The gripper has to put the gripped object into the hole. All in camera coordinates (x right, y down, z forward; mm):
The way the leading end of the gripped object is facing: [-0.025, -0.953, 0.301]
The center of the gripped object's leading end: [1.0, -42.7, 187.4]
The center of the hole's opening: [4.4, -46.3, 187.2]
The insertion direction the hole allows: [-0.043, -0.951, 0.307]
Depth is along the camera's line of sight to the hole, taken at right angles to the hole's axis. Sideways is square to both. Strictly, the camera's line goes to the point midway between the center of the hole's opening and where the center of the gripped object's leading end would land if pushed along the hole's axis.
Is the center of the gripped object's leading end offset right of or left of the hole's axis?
left

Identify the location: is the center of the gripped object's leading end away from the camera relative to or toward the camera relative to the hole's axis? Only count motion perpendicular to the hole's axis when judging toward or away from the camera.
away

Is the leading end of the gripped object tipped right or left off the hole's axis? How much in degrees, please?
right, 1°

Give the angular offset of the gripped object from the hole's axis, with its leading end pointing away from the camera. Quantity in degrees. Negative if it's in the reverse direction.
0
